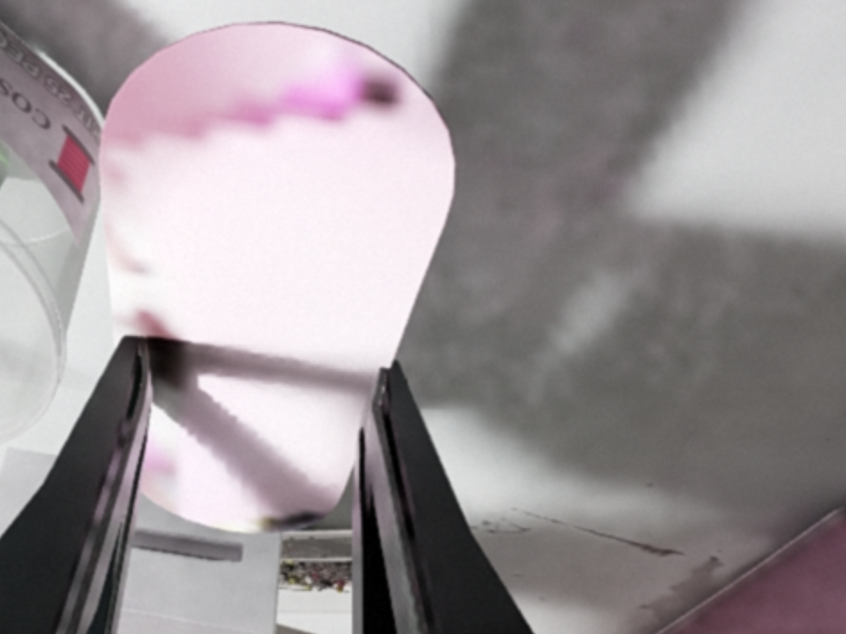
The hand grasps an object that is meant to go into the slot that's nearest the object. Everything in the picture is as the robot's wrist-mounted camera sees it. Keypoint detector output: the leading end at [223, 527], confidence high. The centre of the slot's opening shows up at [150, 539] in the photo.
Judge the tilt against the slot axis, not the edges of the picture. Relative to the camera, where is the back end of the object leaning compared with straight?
Away from the camera
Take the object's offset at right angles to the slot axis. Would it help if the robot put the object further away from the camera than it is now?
Yes
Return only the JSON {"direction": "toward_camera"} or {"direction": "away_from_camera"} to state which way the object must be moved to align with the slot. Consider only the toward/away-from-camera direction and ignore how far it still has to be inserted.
{"direction": "away_from_camera"}
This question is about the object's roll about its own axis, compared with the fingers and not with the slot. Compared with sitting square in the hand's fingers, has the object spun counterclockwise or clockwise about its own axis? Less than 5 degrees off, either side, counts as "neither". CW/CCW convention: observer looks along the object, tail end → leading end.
neither
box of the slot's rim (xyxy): [59, 515, 243, 561]
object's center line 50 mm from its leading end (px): [238, 413]
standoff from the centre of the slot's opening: 27 mm
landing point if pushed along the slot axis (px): [217, 559]
